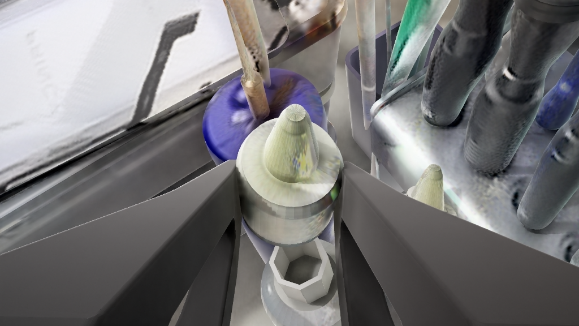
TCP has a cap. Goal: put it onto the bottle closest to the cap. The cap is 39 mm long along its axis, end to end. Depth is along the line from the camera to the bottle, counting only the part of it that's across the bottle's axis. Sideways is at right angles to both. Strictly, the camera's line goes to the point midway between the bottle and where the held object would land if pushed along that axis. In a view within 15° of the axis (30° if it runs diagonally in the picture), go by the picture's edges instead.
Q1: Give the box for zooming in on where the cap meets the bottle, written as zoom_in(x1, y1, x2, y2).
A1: zoom_in(110, 6, 430, 326)
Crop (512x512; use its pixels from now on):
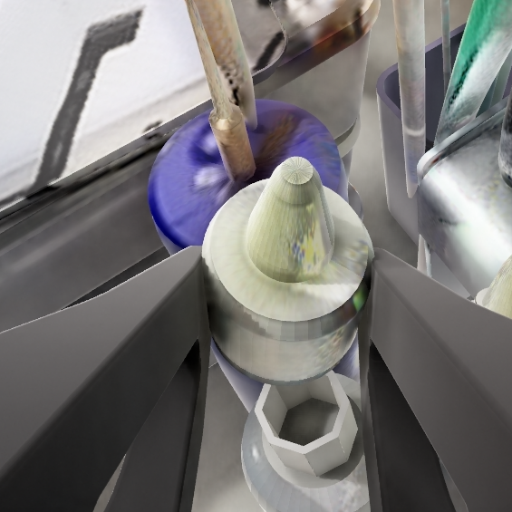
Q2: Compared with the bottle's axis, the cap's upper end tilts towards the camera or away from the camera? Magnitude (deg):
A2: Towards, 5°
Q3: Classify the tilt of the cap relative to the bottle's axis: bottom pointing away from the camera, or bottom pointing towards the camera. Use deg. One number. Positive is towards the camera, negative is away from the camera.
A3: -5
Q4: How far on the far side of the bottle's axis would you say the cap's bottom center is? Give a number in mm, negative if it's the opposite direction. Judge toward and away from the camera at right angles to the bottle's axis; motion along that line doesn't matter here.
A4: 1.2
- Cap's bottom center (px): [281, 314]
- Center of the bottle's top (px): [301, 406]
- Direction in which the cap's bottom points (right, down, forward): [-0.03, 0.47, 0.88]
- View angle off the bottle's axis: 20°
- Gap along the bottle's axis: 36.9 mm
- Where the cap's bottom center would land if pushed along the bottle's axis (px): [314, 393]
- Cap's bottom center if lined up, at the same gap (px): [264, 330]
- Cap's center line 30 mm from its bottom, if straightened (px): [238, 209]
